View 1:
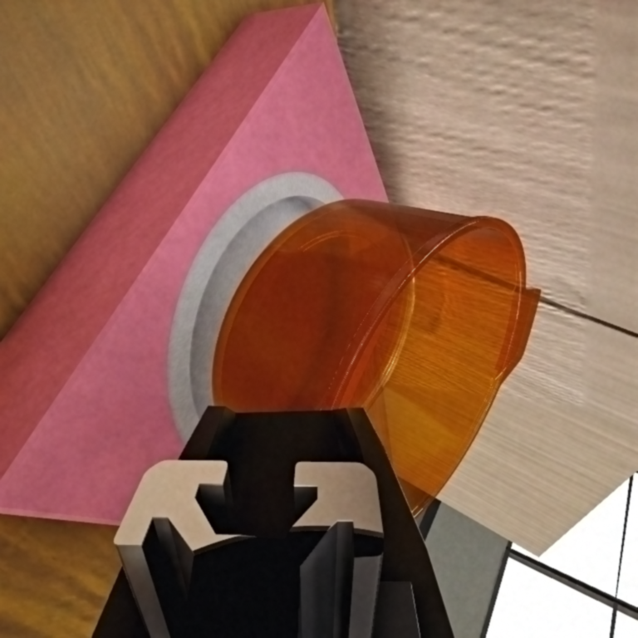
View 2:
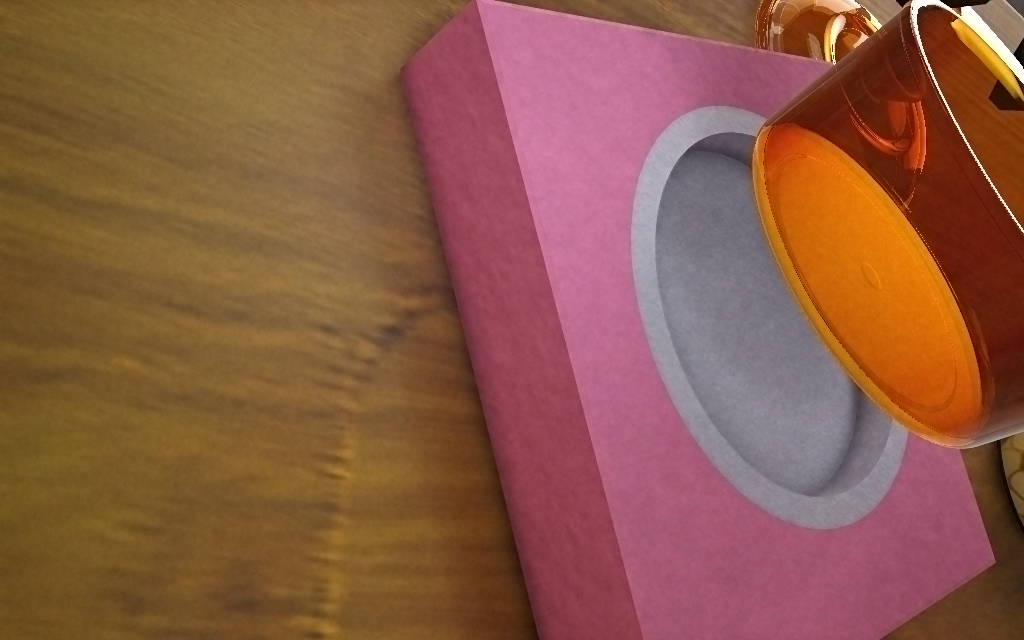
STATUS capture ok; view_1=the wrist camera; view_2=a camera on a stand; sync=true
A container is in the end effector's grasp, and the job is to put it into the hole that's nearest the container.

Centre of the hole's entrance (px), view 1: (292, 329)
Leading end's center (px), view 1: (326, 337)
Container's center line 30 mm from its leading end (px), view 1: (411, 381)
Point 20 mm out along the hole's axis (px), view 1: (344, 345)
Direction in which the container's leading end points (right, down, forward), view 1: [-0.70, -0.34, 0.63]
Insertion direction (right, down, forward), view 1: [-0.83, -0.24, 0.50]
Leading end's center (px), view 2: (868, 276)
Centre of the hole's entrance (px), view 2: (788, 306)
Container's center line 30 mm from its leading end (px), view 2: (1004, 202)
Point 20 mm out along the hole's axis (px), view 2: (868, 279)
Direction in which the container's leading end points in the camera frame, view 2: [-0.62, 0.45, 0.64]
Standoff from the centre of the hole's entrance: 16.8 mm
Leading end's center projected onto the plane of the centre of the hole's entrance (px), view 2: (802, 299)
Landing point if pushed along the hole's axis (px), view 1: (281, 323)
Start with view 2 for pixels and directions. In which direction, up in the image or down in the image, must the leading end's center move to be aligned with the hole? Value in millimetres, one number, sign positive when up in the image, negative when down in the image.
-0.6
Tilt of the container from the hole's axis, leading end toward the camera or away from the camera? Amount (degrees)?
Toward, 7°
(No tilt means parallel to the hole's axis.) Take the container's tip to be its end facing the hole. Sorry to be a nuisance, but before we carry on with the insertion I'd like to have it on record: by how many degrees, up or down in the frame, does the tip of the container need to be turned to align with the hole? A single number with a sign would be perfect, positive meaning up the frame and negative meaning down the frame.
+10°
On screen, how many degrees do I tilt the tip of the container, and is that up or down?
10°, up
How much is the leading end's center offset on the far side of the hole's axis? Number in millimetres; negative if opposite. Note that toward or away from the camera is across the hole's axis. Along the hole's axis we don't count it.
6.7
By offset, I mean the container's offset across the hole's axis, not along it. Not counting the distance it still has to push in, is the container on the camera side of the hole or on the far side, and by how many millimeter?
On the far side, 6.7 mm.
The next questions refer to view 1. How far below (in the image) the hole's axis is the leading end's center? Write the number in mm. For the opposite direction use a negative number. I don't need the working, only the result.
-0.8
